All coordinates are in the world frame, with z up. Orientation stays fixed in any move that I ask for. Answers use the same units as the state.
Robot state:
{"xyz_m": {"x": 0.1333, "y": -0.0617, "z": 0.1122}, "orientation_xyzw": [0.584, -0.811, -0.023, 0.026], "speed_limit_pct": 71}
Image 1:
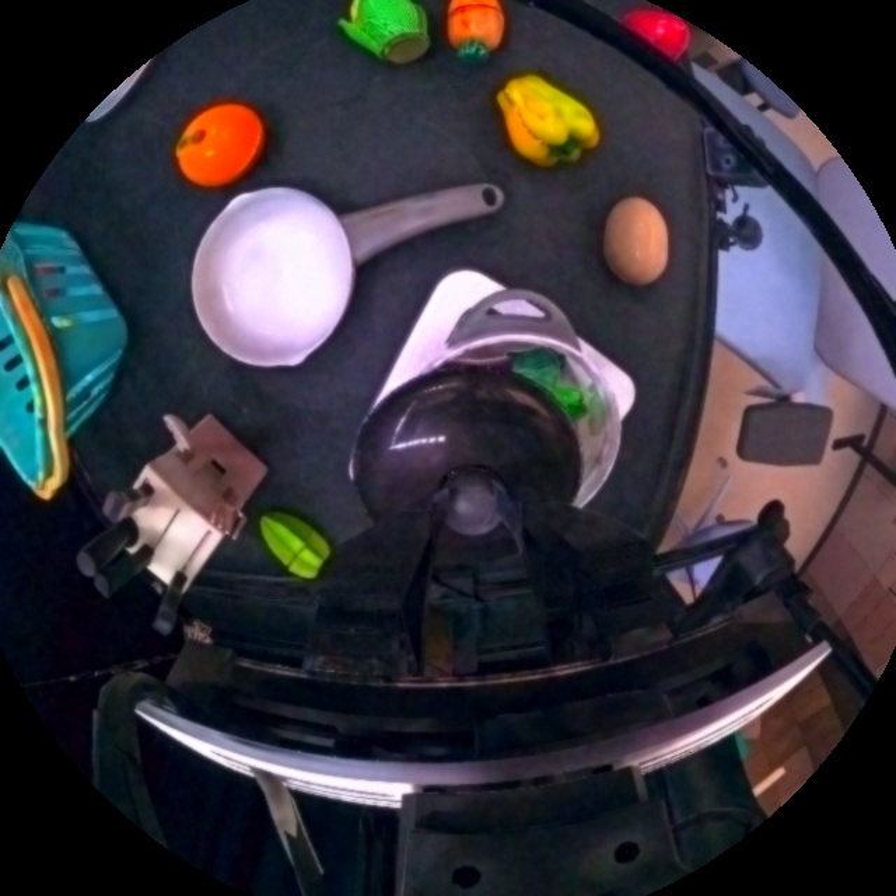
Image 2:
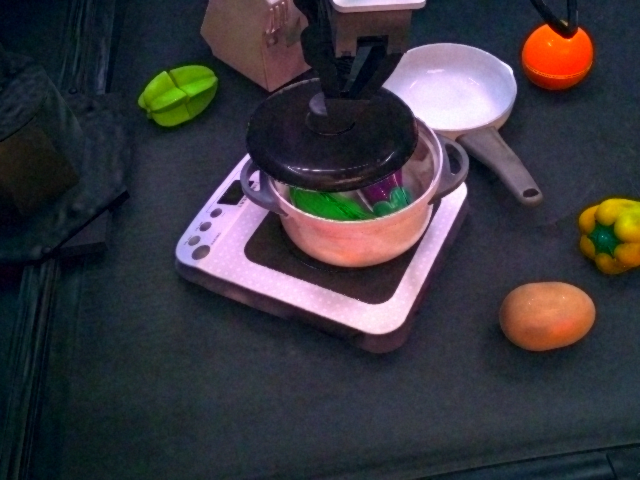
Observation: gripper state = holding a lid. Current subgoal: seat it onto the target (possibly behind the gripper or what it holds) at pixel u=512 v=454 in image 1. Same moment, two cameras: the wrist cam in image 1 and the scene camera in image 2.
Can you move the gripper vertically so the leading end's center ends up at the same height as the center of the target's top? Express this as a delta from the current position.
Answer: {"x": 0.0000, "y": 0.0000, "z": -0.0027}
